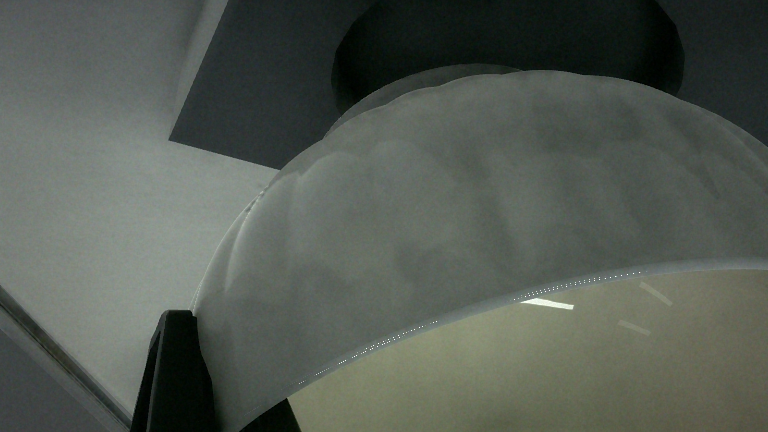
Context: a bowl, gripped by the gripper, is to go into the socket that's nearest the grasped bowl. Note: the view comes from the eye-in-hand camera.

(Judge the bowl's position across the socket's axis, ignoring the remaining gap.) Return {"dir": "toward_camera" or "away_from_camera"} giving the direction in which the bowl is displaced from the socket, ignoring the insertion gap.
{"dir": "away_from_camera"}
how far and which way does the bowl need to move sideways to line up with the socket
13.6 mm right
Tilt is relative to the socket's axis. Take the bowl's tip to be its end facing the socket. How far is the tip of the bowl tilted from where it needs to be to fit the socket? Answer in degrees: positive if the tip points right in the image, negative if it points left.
-14°
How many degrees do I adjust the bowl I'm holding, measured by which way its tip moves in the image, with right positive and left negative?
14°
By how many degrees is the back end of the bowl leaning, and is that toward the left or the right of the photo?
14°, toward the right.
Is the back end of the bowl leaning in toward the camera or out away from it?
toward
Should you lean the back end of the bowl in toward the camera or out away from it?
away
